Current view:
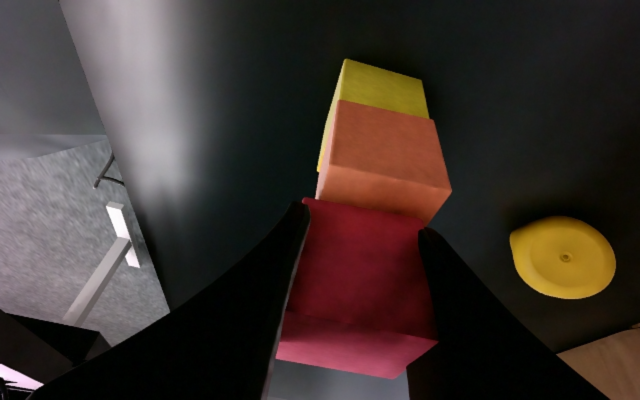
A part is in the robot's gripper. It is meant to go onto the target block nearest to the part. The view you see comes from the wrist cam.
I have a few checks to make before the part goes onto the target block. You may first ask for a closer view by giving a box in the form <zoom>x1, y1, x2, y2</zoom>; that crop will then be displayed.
<zoom>210, 70, 510, 370</zoom>
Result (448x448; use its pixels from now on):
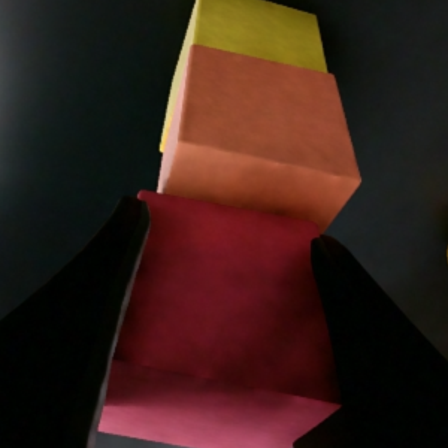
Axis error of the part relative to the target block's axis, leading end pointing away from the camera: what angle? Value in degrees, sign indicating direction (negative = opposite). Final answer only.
1
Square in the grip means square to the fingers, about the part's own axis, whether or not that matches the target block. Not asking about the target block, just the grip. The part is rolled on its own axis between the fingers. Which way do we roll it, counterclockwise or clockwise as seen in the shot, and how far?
Clockwise, 2°
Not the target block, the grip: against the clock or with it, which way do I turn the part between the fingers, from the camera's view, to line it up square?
with
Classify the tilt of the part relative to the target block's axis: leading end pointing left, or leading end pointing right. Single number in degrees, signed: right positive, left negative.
1
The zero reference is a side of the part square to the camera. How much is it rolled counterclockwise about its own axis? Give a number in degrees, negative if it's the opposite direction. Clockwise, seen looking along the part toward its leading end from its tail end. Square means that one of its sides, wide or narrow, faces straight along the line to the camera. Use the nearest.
-9
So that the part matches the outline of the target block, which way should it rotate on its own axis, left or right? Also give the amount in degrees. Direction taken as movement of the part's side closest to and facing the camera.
Right, 3°
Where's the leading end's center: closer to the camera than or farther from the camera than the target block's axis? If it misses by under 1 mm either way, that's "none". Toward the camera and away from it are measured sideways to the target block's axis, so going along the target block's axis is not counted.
Farther
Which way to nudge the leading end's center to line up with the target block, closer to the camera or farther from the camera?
Closer
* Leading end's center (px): (212, 255)
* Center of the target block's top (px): (242, 221)
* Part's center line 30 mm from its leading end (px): (202, 390)
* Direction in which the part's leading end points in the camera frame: [0.13, -0.71, 0.69]
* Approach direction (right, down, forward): [0.11, -0.73, 0.67]
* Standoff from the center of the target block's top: 1.4 mm
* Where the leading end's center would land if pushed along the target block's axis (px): (212, 250)
